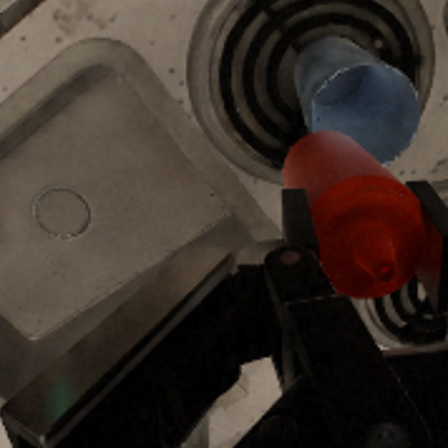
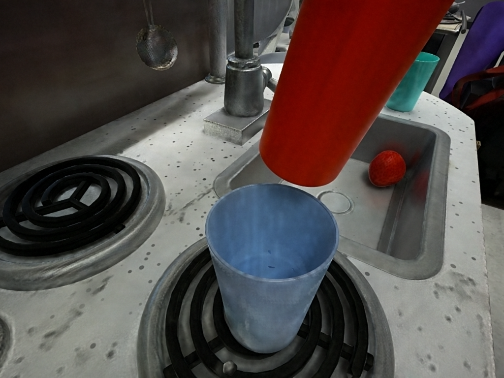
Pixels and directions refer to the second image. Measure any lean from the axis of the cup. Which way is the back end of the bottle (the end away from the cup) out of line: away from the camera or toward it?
Toward it
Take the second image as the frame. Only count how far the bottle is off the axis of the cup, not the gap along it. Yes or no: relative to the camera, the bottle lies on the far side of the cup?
Yes
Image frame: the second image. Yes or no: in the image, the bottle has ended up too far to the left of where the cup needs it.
No
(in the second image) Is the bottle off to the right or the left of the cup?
It's off to the right.
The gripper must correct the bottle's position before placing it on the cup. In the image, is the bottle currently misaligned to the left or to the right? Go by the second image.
To the right
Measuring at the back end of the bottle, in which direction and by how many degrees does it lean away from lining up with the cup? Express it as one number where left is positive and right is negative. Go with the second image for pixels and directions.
-13°
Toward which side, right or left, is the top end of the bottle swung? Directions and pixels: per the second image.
right
